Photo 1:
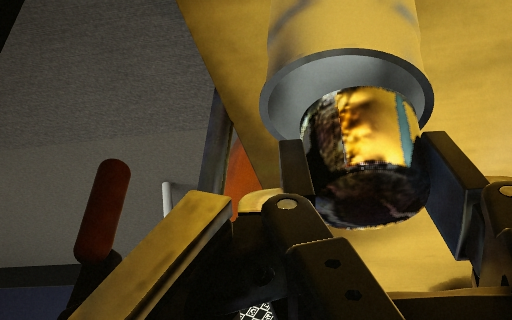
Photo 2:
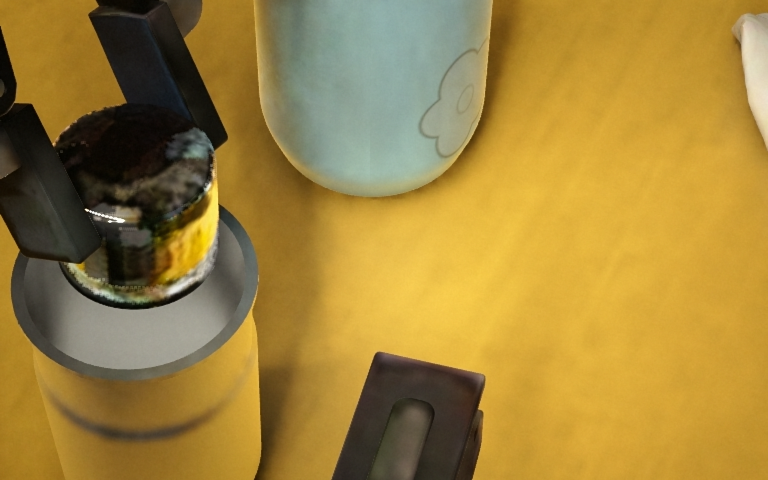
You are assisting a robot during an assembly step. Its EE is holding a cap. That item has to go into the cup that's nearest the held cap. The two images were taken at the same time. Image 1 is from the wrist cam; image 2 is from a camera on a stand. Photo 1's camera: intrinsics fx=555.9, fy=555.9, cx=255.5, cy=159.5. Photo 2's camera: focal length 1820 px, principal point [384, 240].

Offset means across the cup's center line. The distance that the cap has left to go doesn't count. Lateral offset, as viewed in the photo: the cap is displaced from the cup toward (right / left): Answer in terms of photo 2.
Right
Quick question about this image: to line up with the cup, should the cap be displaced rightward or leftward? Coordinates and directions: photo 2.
It should be displaced leftward.
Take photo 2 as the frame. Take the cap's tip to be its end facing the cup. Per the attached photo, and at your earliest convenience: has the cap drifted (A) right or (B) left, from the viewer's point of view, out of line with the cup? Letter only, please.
A
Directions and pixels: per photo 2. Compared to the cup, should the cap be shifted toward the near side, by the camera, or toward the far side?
Toward the near side, 3.3 mm.
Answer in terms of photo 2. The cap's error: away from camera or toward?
Away from the camera.
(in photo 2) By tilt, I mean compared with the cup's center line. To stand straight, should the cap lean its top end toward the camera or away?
toward
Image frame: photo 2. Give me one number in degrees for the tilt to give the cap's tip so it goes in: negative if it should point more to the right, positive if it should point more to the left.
-2°
